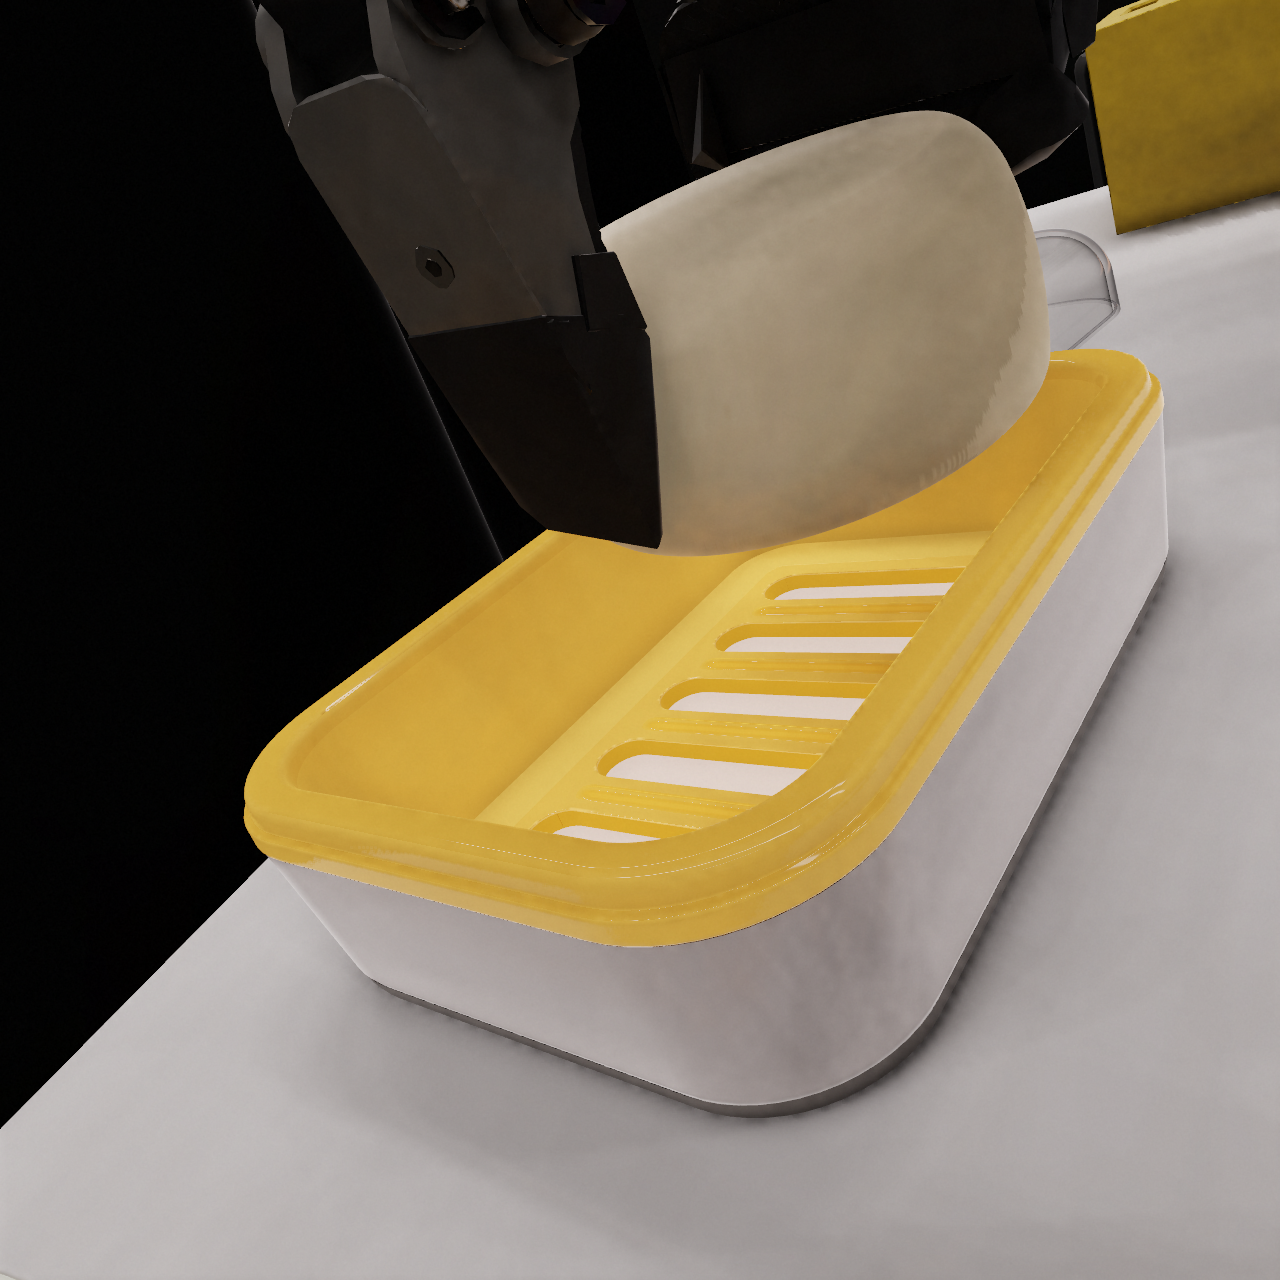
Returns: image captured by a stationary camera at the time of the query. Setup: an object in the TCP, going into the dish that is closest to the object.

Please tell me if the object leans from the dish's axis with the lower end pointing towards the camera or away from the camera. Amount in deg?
away, 5.6°
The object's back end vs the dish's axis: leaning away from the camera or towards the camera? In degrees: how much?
towards, 5.6°
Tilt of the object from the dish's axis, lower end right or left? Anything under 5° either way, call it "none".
none
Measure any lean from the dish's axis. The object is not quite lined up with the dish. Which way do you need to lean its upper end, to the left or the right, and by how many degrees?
To the right, 1.7°
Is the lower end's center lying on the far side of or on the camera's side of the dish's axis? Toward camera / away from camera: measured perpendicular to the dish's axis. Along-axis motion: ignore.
far side
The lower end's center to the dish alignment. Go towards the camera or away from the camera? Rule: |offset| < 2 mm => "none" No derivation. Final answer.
towards
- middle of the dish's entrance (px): [716, 544]
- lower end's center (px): [806, 436]
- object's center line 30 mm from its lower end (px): [735, 225]
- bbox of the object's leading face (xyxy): [595, 331, 1046, 564]
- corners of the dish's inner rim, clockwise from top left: [232, 776], [707, 417], [1134, 343], [738, 863]
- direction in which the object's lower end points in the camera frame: [0.37, 0.80, 0.48]
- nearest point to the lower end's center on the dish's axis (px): [695, 486]
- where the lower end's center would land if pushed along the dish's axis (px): [824, 494]
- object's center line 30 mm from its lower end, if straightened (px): [739, 220]
